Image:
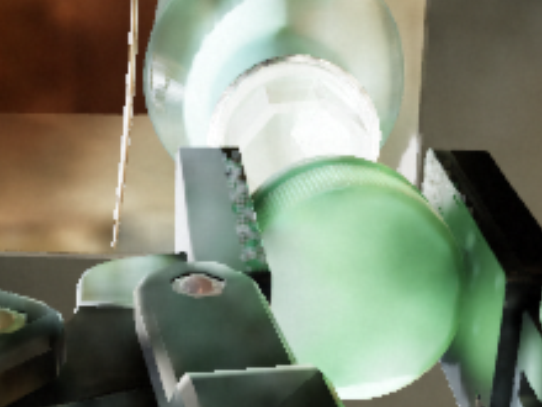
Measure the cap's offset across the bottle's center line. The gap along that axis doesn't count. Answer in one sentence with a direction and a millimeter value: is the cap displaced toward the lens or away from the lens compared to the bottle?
It is displaced 3.9 mm away from the lens.
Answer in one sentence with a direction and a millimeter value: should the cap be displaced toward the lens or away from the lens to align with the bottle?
It should be displaced 3.9 mm toward the lens.
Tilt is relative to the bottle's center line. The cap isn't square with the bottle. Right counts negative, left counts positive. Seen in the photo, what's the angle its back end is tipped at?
-5°
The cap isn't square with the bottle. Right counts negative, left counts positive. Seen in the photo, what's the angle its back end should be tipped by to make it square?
5°
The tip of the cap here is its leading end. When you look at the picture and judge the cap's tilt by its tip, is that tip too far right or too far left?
The tip is too far left.
